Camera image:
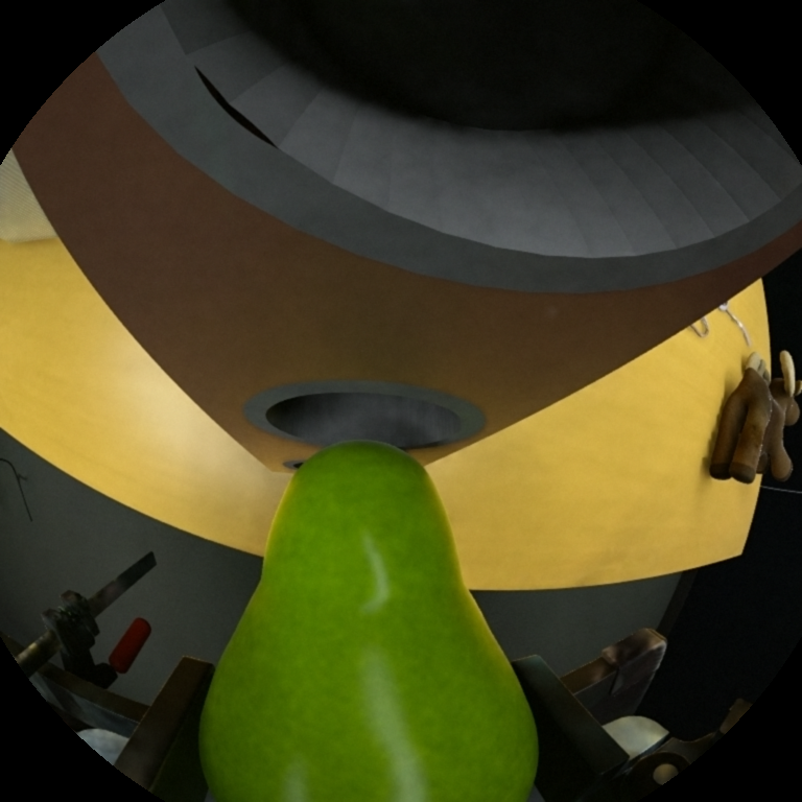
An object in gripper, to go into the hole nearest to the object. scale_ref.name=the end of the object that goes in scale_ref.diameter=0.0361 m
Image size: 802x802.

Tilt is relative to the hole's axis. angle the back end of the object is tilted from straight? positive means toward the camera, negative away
+2.9°

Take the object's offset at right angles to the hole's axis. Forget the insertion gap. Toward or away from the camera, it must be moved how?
Toward the camera
